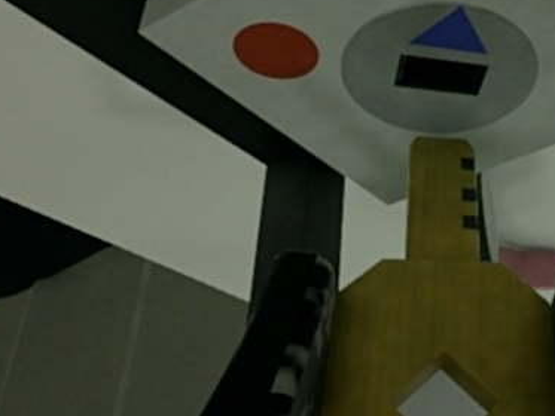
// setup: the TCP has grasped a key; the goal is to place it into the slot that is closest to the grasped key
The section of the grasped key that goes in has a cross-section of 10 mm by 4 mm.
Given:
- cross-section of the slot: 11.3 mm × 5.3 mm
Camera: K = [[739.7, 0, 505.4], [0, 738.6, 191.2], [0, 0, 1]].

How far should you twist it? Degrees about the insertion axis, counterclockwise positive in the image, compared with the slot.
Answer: -6
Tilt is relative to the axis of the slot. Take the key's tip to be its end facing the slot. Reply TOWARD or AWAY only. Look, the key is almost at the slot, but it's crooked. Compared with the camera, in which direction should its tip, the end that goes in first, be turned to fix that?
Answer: TOWARD
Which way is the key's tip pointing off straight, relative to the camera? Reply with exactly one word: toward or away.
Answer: away
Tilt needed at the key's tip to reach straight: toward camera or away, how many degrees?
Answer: Toward, 7°
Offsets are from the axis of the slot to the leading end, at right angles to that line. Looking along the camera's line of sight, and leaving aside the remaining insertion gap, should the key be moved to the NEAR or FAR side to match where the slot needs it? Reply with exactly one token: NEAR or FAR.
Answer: NEAR
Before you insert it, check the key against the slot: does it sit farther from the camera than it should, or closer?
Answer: Farther
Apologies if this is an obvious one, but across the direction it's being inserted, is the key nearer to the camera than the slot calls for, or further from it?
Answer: further
